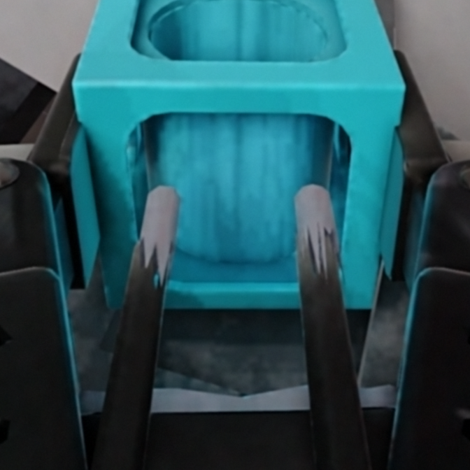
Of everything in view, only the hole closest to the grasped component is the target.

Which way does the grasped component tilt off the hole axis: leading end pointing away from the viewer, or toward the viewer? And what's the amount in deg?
12° toward

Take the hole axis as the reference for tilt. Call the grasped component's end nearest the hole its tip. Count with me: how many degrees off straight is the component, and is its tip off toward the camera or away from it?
12 degrees, toward the camera.

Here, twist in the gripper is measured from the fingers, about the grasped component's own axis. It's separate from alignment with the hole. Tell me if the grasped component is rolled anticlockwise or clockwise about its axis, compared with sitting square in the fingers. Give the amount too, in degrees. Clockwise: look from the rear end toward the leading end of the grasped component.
1° anticlockwise

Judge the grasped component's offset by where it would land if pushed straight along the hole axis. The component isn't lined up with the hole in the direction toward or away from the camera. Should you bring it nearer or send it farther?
Nearer

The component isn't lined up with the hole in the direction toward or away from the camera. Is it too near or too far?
Too far

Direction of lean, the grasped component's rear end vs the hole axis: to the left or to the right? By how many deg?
0°

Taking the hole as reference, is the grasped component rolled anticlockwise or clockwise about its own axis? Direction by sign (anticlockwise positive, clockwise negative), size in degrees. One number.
18

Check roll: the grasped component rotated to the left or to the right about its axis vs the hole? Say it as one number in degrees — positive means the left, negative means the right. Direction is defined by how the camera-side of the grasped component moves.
-18
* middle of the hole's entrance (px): (257, 274)
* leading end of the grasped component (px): (239, 220)
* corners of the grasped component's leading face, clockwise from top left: (134, 149), (339, 147), (372, 310), (105, 317)
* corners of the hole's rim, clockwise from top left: (185, 159), (394, 206), (352, 426), (94, 356)
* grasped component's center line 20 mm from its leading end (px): (238, 136)
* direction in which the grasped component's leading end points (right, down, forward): [-0.03, 0.82, 0.58]
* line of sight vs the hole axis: 32°
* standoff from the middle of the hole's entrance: 7.7 mm
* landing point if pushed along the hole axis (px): (239, 243)
